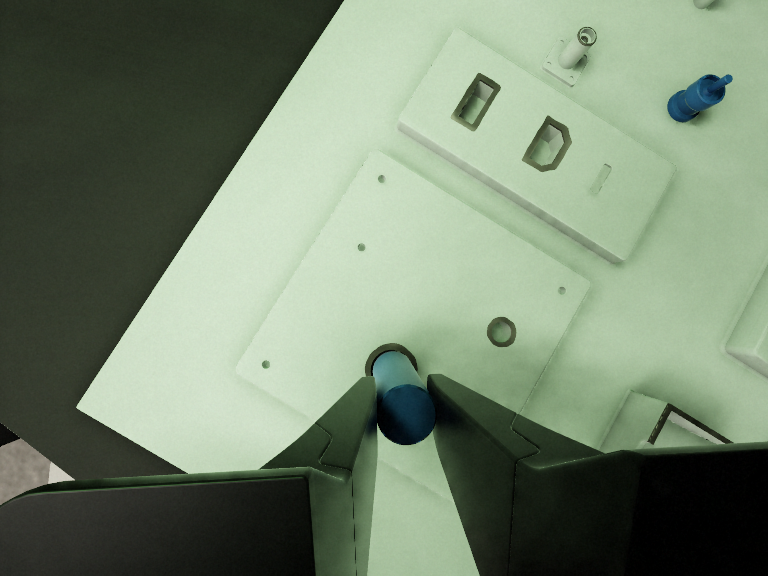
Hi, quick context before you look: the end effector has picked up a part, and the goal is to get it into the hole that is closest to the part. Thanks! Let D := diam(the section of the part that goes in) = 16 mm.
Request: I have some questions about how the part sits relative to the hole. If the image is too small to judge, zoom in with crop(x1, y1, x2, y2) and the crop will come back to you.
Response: crop(350, 330, 450, 430)
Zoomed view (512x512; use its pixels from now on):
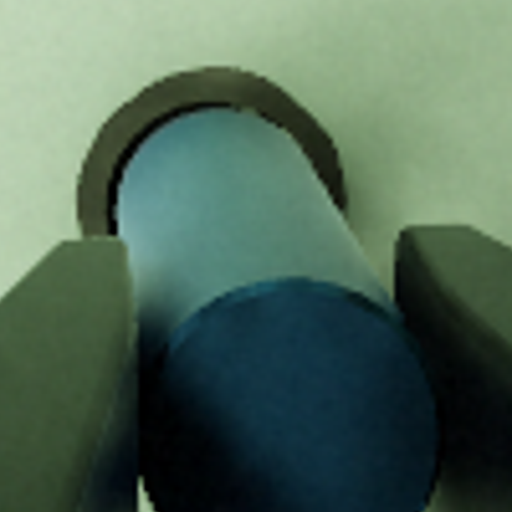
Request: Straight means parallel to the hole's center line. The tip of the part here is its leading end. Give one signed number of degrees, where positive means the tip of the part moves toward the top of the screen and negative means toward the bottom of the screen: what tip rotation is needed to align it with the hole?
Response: -2
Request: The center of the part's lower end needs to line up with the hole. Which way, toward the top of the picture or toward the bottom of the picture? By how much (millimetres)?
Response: 1 mm down
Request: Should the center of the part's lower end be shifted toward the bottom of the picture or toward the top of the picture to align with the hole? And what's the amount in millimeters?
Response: 1 mm down
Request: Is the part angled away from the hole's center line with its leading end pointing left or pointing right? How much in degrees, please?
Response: 0 degrees
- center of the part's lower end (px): (218, 209)
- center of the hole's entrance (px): (211, 208)
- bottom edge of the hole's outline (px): (211, 317)
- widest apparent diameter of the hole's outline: 216 px
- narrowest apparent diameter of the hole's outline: 211 px
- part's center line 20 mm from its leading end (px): (240, 277)
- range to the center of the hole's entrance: 14.7 cm
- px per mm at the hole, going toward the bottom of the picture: 12.6
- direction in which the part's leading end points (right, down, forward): [-0.05, 0.01, 1.00]
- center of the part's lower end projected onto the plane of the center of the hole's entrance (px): (215, 201)
